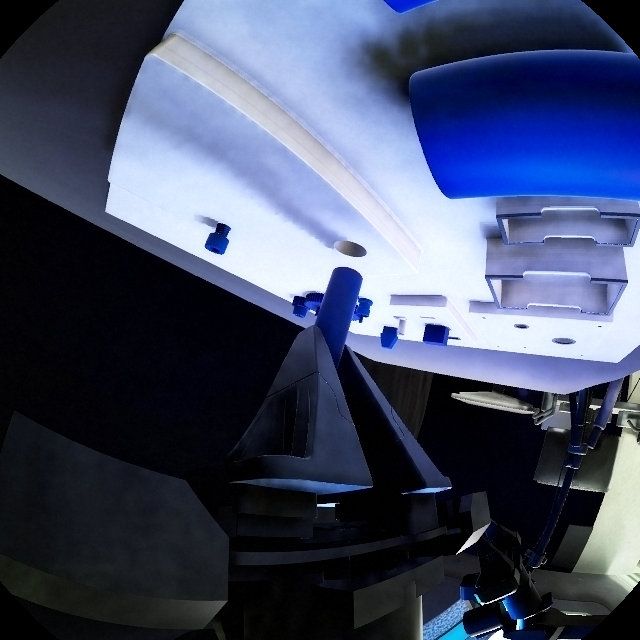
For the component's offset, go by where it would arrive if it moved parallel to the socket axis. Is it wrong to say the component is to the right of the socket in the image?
No
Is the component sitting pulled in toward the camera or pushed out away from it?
Pushed out away from the camera, 3.5 mm.
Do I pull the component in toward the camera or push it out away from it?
Pull it in toward the camera, 3.5 mm.
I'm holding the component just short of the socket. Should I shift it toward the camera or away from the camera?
I should shift it toward the camera.
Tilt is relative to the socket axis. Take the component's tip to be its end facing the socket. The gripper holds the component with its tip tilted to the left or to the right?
The tip is tilted to the right.
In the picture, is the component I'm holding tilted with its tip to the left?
No
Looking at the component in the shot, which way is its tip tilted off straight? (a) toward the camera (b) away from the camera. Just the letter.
b
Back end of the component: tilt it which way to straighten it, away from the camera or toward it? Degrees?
Away from the camera, 11°
